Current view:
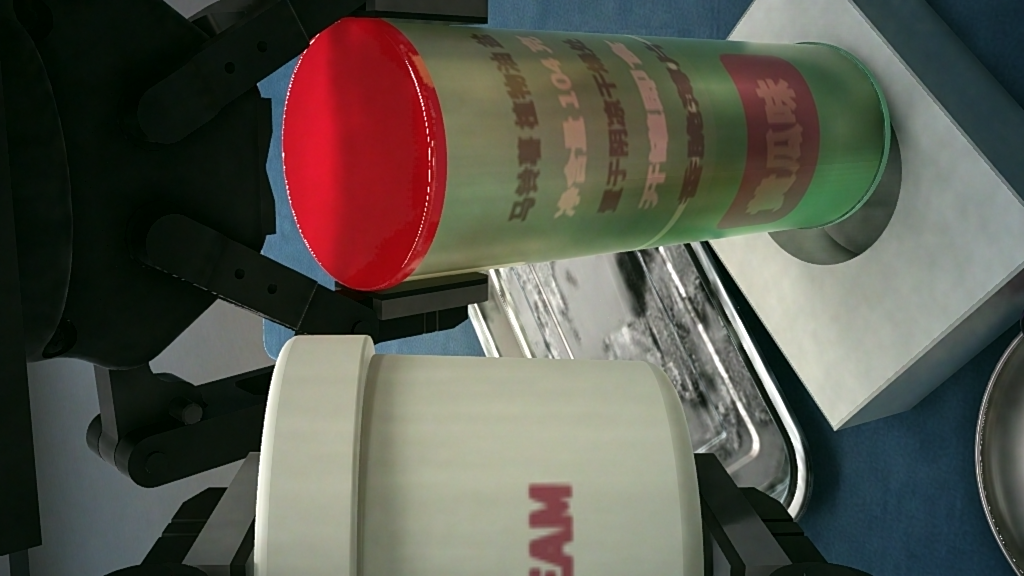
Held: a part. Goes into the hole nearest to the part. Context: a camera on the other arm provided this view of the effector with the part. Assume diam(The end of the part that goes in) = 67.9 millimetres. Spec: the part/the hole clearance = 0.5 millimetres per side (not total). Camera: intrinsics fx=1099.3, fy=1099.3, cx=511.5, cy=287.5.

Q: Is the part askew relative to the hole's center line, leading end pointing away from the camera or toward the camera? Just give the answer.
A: Away

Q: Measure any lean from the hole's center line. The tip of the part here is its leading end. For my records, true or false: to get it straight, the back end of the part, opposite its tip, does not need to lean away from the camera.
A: False

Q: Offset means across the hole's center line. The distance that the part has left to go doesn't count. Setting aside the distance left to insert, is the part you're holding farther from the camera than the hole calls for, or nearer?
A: Farther

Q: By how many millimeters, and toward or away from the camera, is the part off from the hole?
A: 3 mm away from the camera.

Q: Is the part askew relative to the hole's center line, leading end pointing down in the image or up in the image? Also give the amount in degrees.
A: 0°

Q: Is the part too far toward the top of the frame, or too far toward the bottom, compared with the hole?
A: Too far toward the top

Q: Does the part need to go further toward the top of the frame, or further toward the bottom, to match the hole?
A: Further toward the bottom

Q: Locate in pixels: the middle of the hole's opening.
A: (820, 172)

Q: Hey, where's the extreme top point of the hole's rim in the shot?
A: (818, 77)

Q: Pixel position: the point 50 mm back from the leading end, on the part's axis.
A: (721, 140)

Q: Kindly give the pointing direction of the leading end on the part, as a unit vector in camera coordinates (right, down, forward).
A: [0.75, -0.11, 0.65]

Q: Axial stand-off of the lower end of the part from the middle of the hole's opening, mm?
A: 4 mm

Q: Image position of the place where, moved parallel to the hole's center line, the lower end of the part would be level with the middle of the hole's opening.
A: (813, 136)

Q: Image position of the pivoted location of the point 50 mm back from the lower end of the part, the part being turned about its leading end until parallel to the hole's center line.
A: (711, 140)
